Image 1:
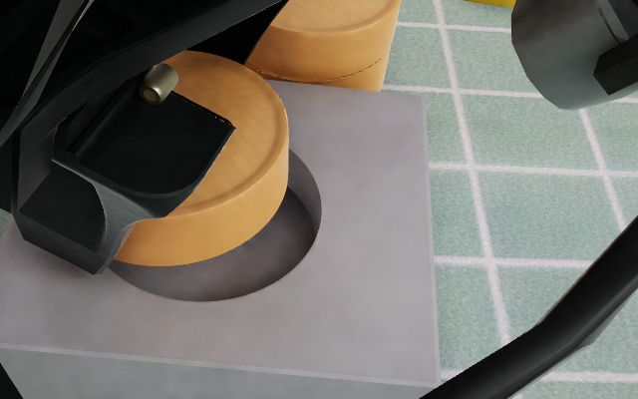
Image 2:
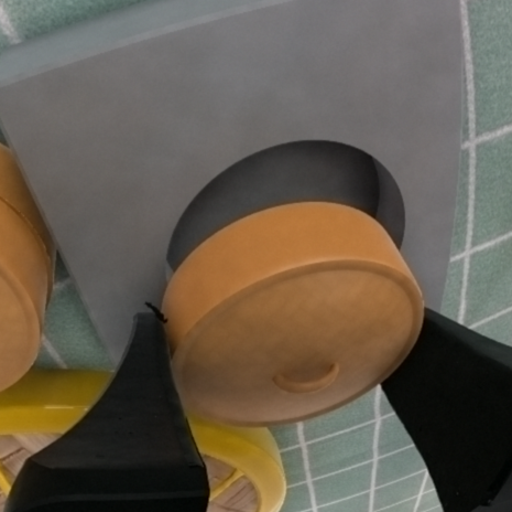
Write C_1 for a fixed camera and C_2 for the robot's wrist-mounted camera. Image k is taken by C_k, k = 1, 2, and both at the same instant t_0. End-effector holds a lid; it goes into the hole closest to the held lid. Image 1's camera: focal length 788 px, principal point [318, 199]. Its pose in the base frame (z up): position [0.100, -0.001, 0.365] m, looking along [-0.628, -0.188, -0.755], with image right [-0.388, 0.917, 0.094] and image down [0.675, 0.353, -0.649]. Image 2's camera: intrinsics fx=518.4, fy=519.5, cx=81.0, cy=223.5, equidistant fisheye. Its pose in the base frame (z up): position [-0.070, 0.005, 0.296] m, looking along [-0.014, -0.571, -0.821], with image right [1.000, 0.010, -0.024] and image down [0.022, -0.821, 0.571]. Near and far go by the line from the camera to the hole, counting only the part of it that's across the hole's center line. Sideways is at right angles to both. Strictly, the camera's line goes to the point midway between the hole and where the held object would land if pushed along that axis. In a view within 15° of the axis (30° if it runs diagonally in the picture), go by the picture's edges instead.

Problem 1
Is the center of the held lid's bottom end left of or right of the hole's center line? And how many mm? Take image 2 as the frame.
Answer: 6.3 mm left
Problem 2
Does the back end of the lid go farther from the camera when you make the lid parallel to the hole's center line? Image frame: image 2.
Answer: no
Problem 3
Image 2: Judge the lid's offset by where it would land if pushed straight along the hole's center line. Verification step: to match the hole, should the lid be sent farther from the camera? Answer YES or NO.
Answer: NO
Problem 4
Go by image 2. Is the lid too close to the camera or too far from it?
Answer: Too far
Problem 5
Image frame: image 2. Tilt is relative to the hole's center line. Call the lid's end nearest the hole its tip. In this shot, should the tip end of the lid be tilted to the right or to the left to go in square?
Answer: It should be tilted to the left.
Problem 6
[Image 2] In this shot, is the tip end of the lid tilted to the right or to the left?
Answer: It's tilted to the right.
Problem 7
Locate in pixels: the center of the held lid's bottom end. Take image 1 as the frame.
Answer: [172, 174]
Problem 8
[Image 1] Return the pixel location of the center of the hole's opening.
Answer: [205, 202]
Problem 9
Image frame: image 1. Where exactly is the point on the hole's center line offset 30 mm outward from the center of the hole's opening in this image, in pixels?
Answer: [203, 121]
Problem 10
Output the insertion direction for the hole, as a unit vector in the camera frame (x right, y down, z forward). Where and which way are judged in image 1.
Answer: [-0.09, 0.65, 0.76]
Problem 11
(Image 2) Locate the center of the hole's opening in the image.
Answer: [292, 257]
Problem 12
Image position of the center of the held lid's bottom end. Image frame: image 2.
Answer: [283, 302]
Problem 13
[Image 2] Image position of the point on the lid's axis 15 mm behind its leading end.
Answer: [299, 350]
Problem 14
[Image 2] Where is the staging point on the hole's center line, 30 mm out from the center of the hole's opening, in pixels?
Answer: [332, 349]
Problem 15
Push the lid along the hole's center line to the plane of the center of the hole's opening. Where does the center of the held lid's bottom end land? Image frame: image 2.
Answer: [278, 289]
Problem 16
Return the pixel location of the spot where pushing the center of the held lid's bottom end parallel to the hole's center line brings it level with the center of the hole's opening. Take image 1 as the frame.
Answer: [173, 186]
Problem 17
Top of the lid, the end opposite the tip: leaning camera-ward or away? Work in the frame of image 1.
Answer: Away
